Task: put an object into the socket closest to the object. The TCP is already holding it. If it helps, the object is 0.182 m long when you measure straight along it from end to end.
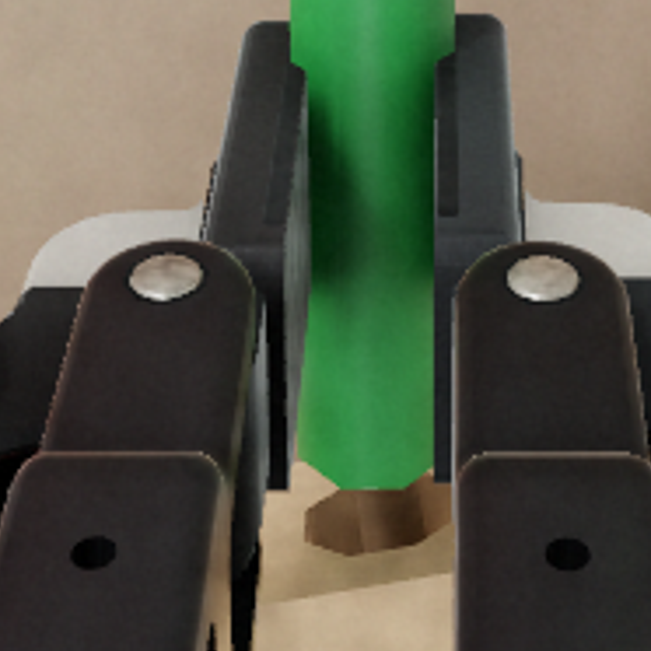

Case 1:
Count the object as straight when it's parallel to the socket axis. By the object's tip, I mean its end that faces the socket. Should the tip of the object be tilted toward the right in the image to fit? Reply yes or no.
yes

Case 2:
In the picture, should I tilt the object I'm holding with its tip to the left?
No

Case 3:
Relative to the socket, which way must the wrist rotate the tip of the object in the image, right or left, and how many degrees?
Right, 7 degrees

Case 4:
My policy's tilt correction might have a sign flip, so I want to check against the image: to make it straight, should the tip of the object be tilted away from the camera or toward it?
The tip should be tilted toward the camera.

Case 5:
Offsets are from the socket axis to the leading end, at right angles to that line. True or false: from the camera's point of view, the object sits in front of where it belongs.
True
